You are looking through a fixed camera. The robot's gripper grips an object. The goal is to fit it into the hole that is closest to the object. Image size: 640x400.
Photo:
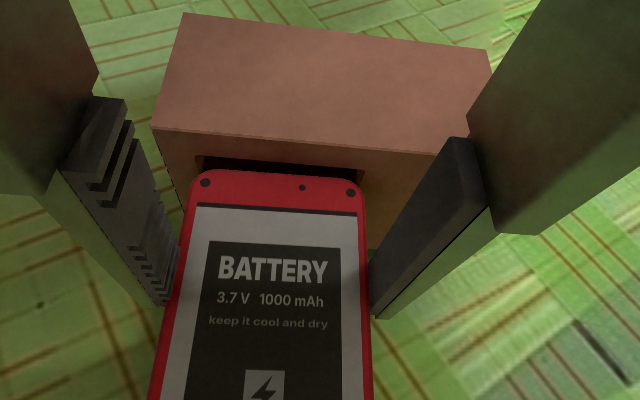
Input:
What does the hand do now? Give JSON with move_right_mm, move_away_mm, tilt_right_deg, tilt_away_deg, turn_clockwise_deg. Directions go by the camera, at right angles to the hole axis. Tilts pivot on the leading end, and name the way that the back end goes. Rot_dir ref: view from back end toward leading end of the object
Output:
{"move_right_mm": 0.0, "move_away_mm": 0.2, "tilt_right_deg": 0, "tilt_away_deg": 0, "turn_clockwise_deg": 1}
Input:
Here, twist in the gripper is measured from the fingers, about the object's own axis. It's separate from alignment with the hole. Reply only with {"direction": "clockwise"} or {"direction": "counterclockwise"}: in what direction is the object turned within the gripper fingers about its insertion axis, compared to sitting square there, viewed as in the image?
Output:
{"direction": "counterclockwise"}
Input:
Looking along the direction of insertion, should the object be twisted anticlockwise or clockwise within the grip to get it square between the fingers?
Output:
clockwise
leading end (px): (280, 183)
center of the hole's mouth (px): (280, 175)
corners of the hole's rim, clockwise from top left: (193, 154), (366, 169), (356, 193), (200, 180)
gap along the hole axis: 3.0 mm
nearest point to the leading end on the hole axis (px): (280, 184)
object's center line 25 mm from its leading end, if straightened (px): (272, 268)
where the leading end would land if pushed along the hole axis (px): (280, 174)
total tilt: 0°
